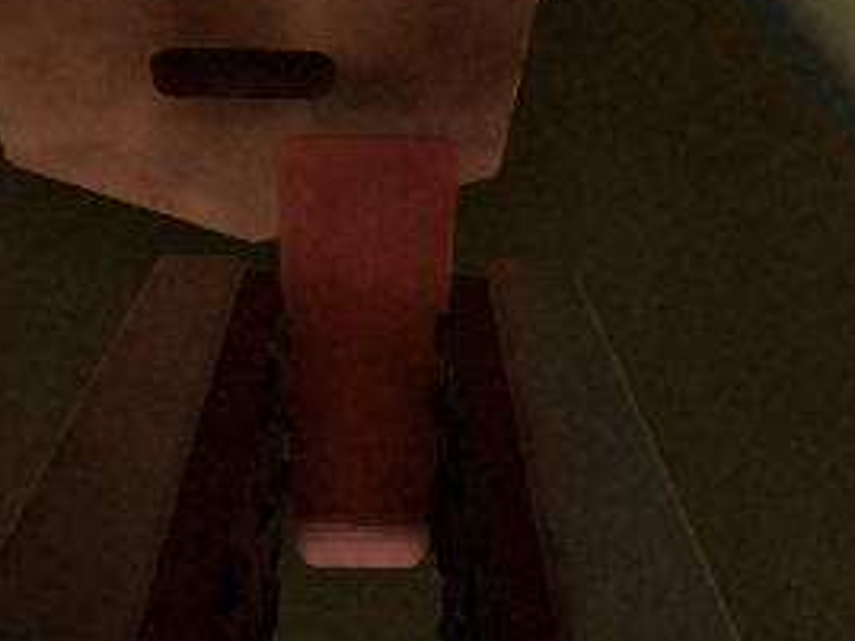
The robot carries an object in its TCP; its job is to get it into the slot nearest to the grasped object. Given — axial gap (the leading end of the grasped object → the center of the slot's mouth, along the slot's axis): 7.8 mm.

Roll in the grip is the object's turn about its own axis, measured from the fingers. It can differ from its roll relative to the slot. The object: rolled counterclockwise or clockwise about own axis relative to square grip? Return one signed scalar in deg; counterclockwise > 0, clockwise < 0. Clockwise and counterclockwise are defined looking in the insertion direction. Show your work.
Across its leading end, its midline runs from (278, 149) to (459, 151)
Square in the fingers, that would run from (278, 149) to (459, 151)
So it's rolled about 0°
So: 0
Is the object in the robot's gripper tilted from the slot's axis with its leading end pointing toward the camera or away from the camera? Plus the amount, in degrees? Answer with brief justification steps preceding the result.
If it were straight, the object would be seen about 52° from end-on
It's seen about 44° from end-on
Its tail end leans 52 - 44 = 8° toward the camera, so its leading end points away from the camera
So: 8° away
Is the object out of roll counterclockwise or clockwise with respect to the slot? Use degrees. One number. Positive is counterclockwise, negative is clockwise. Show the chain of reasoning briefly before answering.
Across its leading end, its midline runs from (278, 149) to (459, 151)
Matched to the slot, that would run from (277, 147) to (458, 154)
So it's rolled about 2° counterclockwise
So: 2
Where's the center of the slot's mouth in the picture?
(243, 74)
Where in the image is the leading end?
(368, 150)
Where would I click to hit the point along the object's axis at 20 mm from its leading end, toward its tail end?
(364, 363)
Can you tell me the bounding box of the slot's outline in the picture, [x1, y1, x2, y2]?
[149, 48, 336, 100]
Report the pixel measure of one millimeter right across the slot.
12.5
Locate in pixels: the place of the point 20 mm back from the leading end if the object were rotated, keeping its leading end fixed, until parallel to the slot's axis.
(363, 386)
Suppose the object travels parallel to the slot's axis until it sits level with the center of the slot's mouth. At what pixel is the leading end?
(370, 73)
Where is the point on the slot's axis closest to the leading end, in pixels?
(235, 150)
